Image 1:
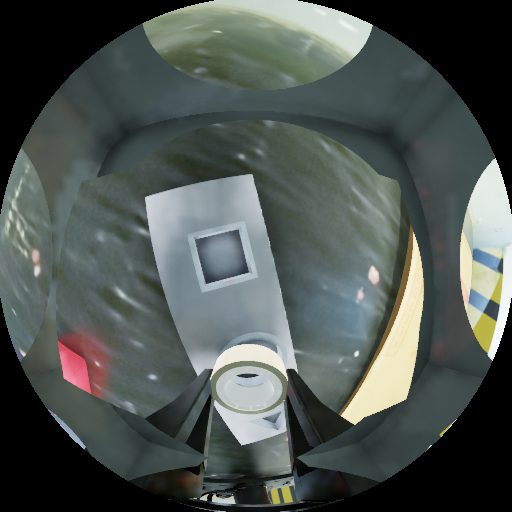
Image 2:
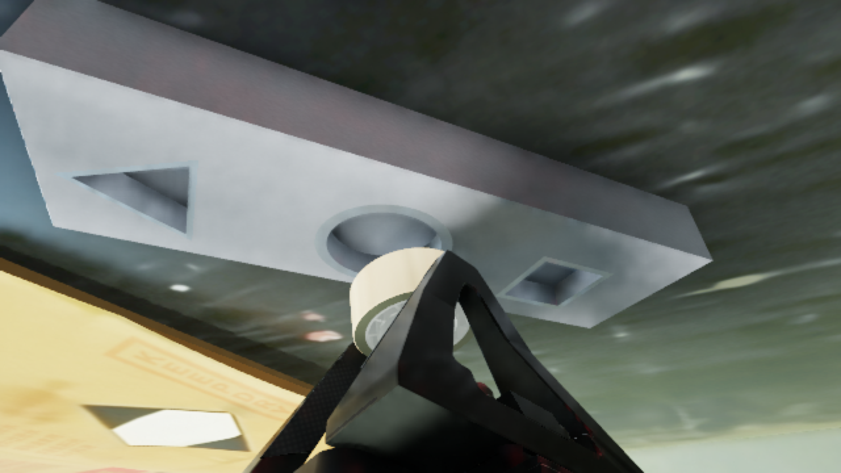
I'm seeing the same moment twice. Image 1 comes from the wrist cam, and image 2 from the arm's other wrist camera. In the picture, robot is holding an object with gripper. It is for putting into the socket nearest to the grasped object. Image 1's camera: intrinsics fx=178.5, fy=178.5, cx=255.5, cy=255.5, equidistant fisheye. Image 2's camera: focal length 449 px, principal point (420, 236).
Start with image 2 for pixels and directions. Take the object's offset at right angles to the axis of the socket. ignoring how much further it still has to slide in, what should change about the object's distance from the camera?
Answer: make it farther
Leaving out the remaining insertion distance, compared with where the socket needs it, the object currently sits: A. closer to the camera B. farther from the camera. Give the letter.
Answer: A
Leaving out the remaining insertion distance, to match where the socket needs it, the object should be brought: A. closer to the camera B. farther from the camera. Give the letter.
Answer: B
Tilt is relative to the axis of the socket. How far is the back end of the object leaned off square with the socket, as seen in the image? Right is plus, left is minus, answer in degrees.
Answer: 8°
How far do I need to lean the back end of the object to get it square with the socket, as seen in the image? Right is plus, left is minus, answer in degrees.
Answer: -8°
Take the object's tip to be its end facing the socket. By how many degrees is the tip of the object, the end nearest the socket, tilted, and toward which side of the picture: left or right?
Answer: 8° to the left
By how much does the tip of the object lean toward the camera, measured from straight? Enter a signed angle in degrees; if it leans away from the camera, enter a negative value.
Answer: -11°
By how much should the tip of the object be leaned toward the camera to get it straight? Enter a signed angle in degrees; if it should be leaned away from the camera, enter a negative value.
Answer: 11°
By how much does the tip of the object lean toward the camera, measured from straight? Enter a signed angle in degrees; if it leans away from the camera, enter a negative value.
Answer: -11°
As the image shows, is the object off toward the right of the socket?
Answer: Yes
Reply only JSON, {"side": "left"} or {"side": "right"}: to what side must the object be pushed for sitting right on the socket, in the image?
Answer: {"side": "left"}
